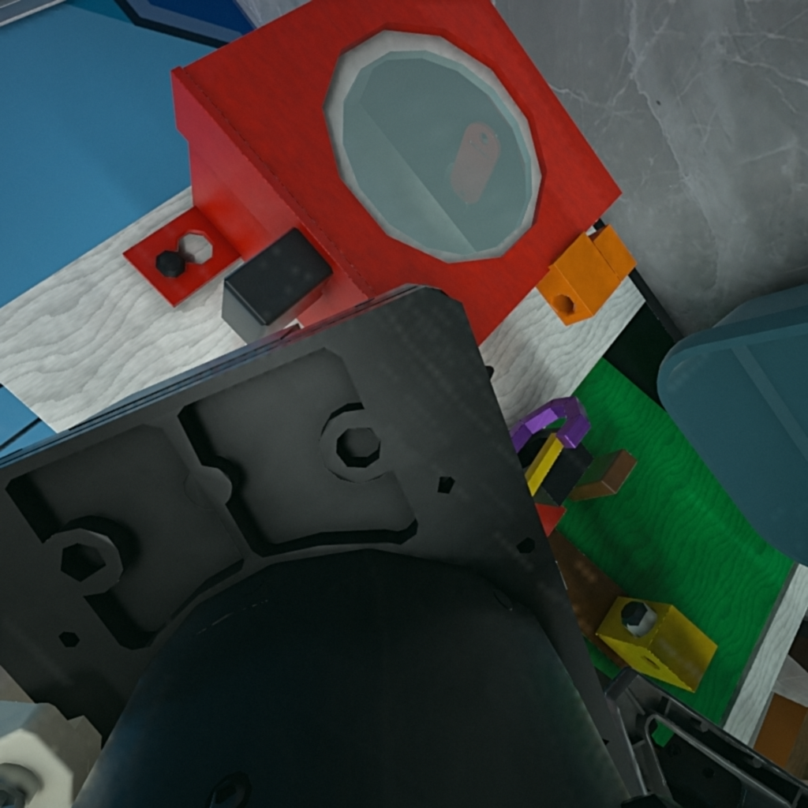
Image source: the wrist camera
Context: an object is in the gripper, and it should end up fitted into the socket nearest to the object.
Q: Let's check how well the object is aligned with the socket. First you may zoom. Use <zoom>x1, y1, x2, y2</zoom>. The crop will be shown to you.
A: <zoom>440, 270, 590, 420</zoom>
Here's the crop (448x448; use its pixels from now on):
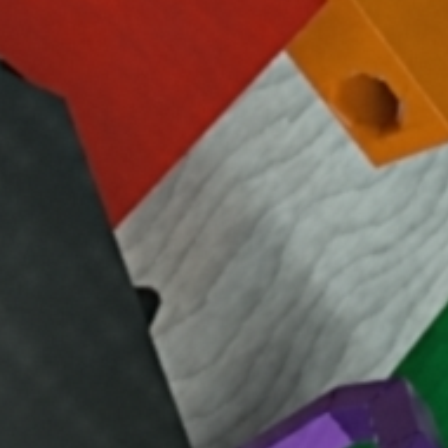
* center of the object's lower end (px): (153, 296)
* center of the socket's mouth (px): (366, 105)
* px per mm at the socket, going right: 7.0
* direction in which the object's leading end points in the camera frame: [0.77, -0.48, 0.42]
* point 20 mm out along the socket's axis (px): (288, 192)
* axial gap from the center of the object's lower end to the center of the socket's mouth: 46.9 mm
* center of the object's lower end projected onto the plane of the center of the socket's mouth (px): (347, 82)

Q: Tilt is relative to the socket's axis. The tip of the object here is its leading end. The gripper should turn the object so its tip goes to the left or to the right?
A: So the tip goes to the left.

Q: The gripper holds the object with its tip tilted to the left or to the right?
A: The tip is tilted to the right.

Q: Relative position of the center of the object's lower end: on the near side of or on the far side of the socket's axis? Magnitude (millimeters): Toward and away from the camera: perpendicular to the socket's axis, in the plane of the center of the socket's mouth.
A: 1.2 mm to the near side

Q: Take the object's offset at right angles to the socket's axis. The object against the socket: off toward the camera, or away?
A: toward the camera

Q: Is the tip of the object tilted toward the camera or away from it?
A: away

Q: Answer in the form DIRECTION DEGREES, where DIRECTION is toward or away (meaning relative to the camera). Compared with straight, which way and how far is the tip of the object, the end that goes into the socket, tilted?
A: away 7.3
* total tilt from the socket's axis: 14.2 deg
